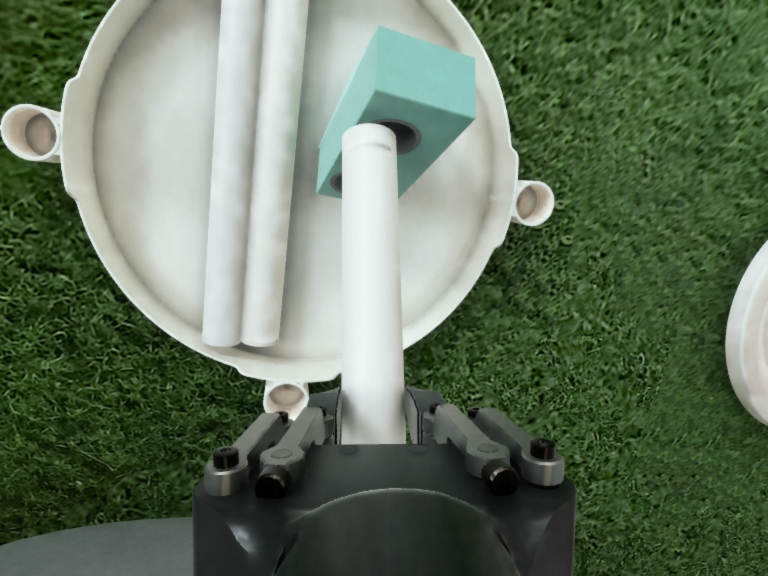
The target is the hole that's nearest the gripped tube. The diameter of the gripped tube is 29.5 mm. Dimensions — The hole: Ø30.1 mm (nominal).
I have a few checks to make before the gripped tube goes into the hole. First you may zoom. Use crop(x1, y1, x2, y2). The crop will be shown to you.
crop(240, 60, 530, 350)
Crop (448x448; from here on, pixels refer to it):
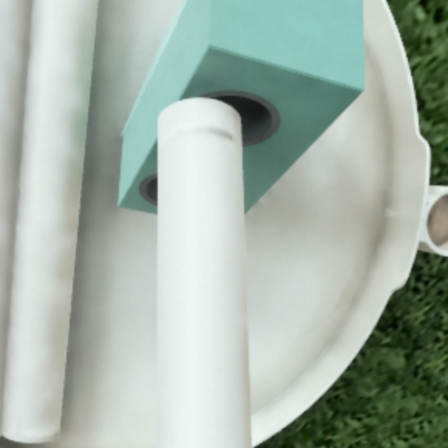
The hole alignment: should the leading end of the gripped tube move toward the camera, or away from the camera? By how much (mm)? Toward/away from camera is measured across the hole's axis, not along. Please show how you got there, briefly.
Leading end at (199, 122), hole at (231, 120)
Gap along the axis ≈ 6.2 mm
Pushed straight in, it lands at (200, 106)
Its miss has a component of 12.1 px toward the camera
Scale that way ≈ 1.61 px/mm
Offset = 12.1 / 1.61 = 7.5 mm
Answer: Away, 7.5 mm
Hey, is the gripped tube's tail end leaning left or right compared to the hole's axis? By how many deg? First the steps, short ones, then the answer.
Leading end at (199, 122)
50 mm back along its center line: (201, 252)
If it were straight, that would be at (192, 252)
The difference has a component of 8.6 px right
At about 2.98 px/mm, that's 8.6 / 2.98 = 2.9 mm
Its tail end leans asin(2.9 / 50) = 3° that way, so its leading end points left
Answer: Right, 3°
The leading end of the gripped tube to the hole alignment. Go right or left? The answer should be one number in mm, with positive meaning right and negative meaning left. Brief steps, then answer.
Leading end at (199, 122), hole at (231, 120)
Gap along the axis ≈ 6.2 mm
Pushed straight in, it lands at (200, 106)
Its miss has a component of 31.5 px left
Scale that way ≈ 2.77 px/mm
Offset = 31.5 / 2.77 = 11.4 mm
Answer: 11.4
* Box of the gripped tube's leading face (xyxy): [157, 97, 241, 144]
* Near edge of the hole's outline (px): (233, 95)
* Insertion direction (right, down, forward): [0.04, -0.96, 0.27]
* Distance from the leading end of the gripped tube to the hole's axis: 13.6 mm
